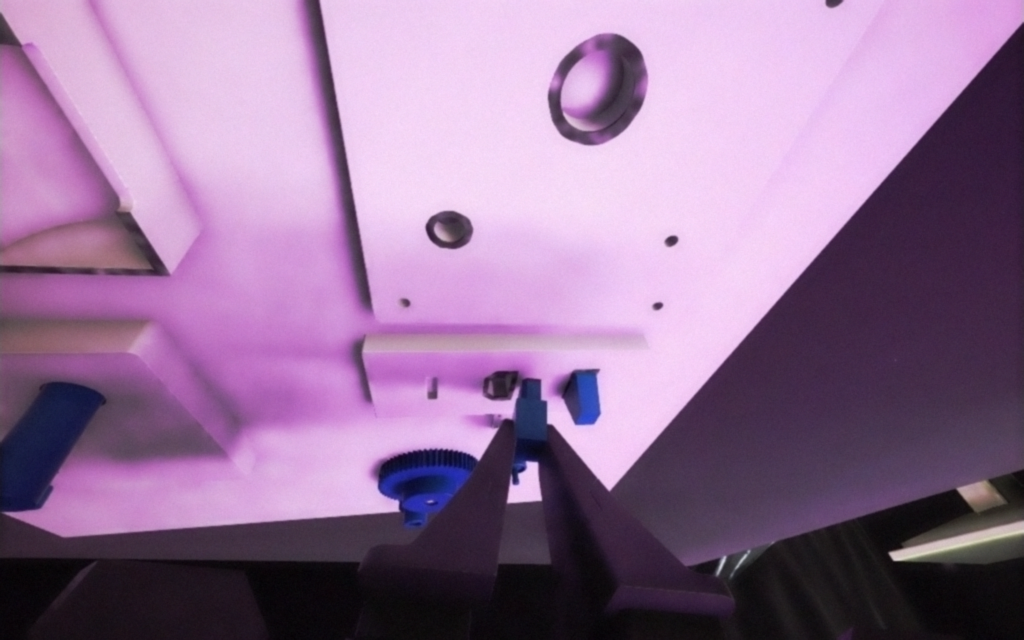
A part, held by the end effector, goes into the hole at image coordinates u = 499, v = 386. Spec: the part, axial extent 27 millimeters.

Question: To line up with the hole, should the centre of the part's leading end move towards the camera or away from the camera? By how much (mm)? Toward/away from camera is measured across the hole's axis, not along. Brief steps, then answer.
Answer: Leading end at (529, 388), hole at (499, 386)
Gap along the axis ≈ 5.7 mm
Pushed straight in, it lands at (527, 377)
Its miss has a component of 5.2 px towards the camera
Scale that way ≈ 1.26 px/mm
Offset = 5.2 / 1.26 = 4.1 mm
Answer: 4.1 mm away

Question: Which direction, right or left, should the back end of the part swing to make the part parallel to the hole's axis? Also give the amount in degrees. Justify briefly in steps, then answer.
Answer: Leading end at (529, 388)
20 mm back along its center line: (527, 433)
If it were straight, that would be at (536, 433)
The difference has a component of 9.0 px left
At about 2.59 px/mm, that's 9.0 / 2.59 = 3.5 mm
Its back end leans asin(3.5 / 20) = 10° that way, so its leading end points right
Answer: 10° right

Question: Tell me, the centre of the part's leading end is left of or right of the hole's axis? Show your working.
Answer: Leading end at (529, 388), hole at (499, 386)
Gap along the axis ≈ 5.7 mm
Pushed straight in, it lands at (527, 377)
Its miss has a component of 28.8 px right
Scale that way ≈ 2.31 px/mm
Offset = 28.8 / 2.31 = 12.5 mm
Answer: Right

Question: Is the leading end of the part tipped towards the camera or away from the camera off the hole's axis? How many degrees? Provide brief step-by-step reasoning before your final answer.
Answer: If it were straight, the part would be seen about 59° from end-on
It's seen about 59° from end-on
Its back end leans 59 - 59 = 0°
Answer: 0°
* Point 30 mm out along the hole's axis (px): (506, 452)
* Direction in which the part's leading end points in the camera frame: [0.06, -0.76, 0.65]
